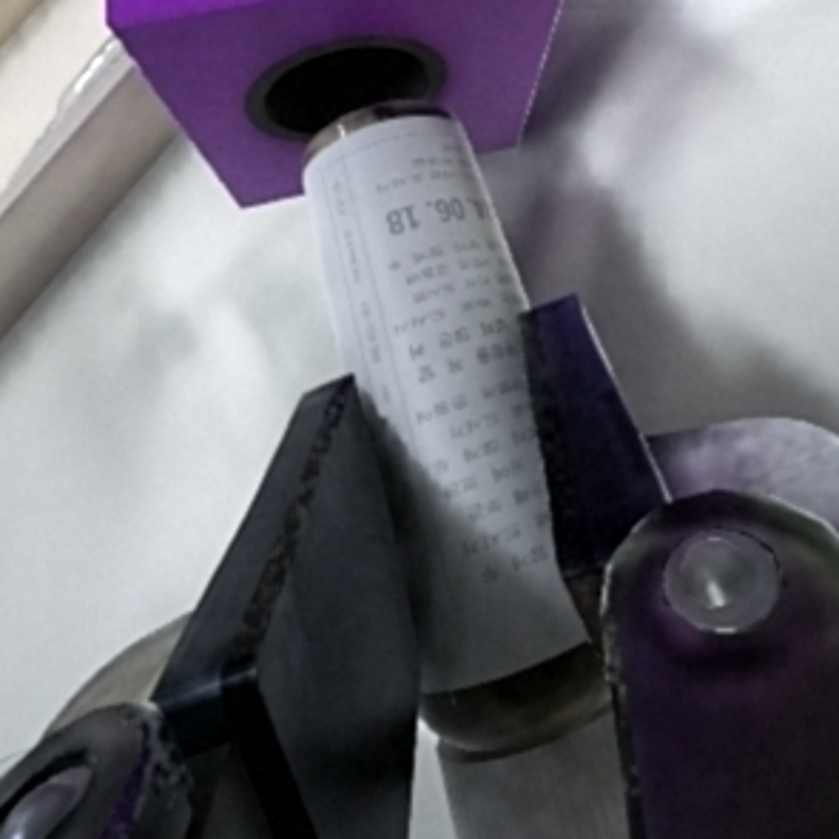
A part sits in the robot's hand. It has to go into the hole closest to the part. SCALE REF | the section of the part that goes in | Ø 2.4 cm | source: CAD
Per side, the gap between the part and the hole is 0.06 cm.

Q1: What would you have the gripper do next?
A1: Swing the part's tail end 3° left and 2° away from the camera, pivoting on its leading end. Move the part 3 mm left and 2 mm towards the camera. Then push it straight in.
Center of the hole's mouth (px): [349, 95]
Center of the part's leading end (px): [380, 139]
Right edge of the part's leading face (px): [456, 118]
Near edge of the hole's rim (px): [338, 50]
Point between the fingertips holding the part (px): [471, 418]
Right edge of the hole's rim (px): [430, 76]
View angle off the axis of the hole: 61°
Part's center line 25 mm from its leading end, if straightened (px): [420, 313]
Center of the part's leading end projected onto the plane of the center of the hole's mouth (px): [370, 95]
